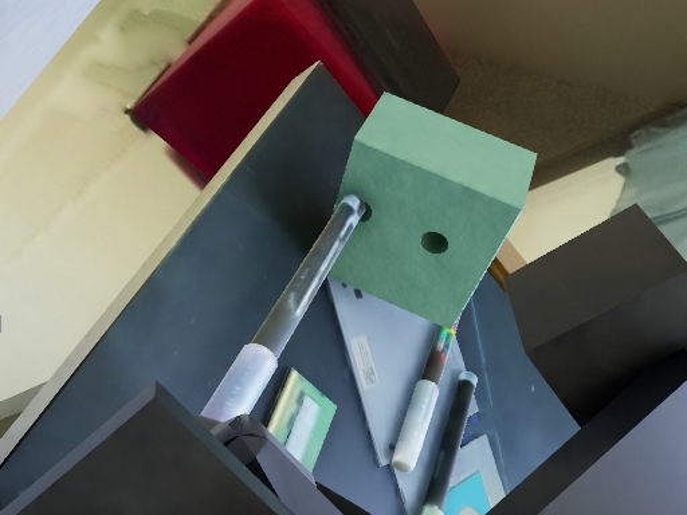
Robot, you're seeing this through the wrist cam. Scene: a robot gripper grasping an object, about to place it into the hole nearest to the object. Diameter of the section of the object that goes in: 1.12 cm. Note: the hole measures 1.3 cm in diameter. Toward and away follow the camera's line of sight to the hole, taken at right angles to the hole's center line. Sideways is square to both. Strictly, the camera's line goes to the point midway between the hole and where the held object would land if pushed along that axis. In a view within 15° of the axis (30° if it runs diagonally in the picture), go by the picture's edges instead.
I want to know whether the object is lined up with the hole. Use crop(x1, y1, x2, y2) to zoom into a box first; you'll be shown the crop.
crop(270, 140, 410, 280)
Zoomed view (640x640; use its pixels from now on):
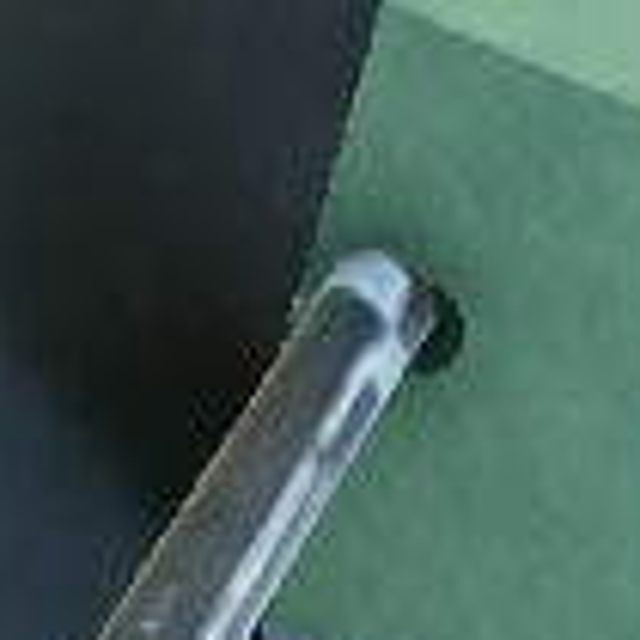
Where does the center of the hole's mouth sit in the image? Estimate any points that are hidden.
(404, 323)
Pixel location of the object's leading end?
(384, 294)
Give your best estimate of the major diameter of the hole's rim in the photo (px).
130 px
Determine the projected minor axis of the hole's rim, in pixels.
95 px
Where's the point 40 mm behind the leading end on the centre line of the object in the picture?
(233, 540)
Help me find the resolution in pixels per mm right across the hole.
10.1
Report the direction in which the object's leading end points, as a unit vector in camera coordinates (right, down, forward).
[0.34, -0.60, 0.73]
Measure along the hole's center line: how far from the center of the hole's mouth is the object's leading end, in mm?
3.1 mm
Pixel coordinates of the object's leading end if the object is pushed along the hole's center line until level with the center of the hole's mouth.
(394, 276)
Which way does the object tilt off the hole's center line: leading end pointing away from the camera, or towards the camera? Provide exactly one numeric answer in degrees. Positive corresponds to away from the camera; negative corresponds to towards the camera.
+3.0
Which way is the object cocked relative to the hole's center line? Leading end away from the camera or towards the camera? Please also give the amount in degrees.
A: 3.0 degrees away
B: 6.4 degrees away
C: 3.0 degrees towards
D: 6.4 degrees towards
A
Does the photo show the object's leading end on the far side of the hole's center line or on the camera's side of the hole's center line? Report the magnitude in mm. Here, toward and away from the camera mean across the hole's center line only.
Camera's side, 4.7 mm
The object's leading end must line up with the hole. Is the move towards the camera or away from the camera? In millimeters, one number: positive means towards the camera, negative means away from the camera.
-4.7
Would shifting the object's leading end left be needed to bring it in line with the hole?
No
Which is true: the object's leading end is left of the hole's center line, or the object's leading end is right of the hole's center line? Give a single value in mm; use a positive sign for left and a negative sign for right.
+3.1
